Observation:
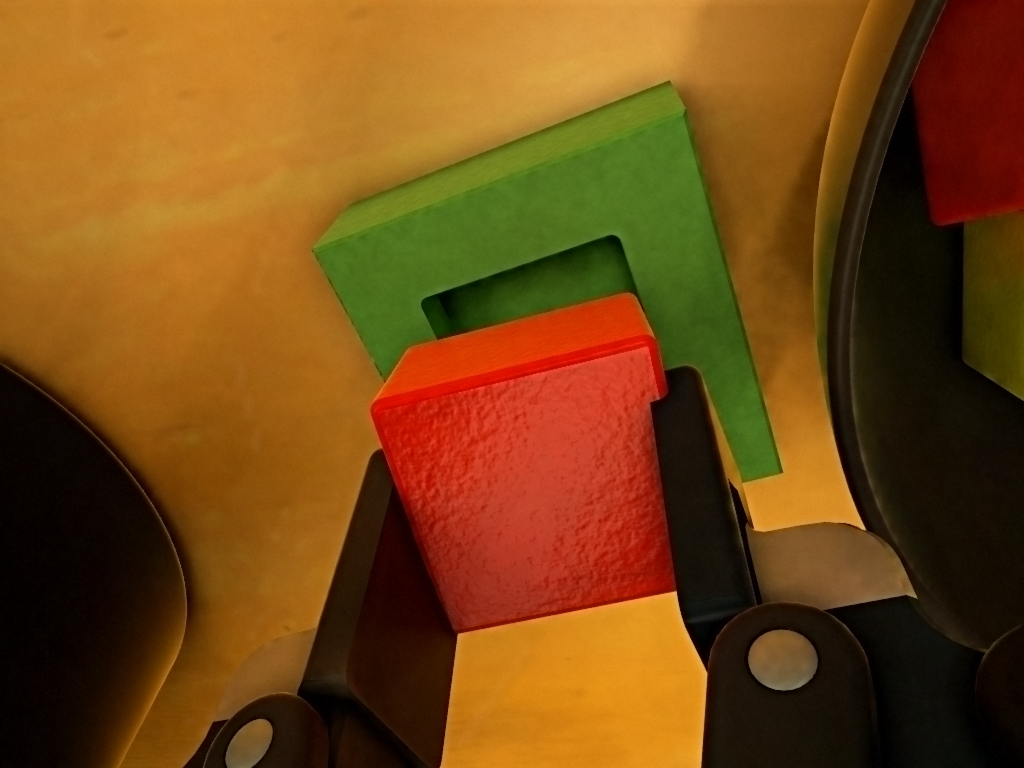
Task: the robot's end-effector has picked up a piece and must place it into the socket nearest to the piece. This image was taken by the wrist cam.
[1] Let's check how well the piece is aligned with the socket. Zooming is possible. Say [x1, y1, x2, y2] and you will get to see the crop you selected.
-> [220, 40, 830, 650]
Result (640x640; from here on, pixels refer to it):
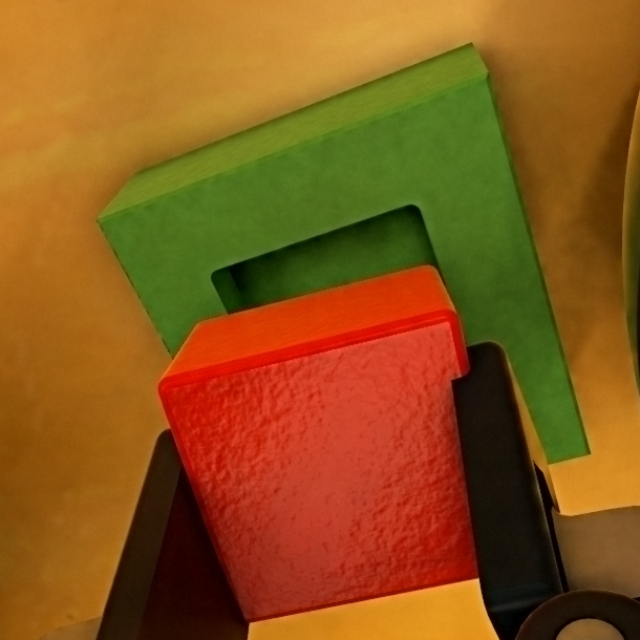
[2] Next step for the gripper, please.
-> Tilt the piece's tail end 12.1 deg away from the viewer, pivoting on its leading end. Turn it 5.5 deg anticlockwise, as seen from its tail end. Then guide it straight in.
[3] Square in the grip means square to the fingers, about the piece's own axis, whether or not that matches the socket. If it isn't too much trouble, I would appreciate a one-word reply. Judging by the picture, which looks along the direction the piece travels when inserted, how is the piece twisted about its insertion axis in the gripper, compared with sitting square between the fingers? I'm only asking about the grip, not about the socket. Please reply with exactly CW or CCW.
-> CW
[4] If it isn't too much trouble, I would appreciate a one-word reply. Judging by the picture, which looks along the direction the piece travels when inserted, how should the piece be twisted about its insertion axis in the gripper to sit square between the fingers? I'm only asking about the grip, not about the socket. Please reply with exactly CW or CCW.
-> CCW
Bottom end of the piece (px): (342, 402)
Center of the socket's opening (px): (346, 330)
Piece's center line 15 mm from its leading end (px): (340, 445)
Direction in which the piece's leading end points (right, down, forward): [0.06, -0.33, 0.94]
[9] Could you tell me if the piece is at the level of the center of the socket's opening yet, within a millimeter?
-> No
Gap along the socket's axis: 22.3 mm
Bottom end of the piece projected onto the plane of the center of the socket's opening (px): (347, 330)
